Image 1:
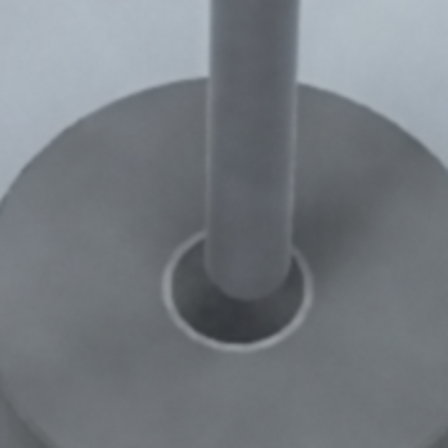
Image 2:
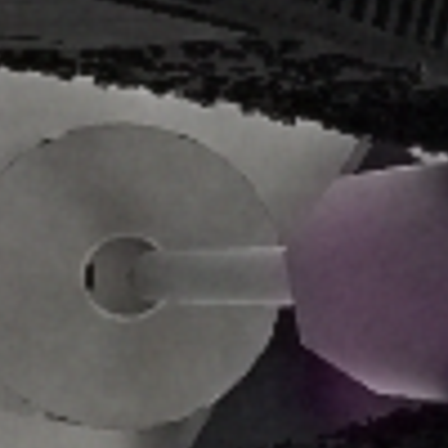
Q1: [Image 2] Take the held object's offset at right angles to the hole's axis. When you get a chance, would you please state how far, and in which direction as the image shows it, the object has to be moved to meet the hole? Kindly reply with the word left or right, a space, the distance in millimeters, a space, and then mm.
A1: left 2 mm
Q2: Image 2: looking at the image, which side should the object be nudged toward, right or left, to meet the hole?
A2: left
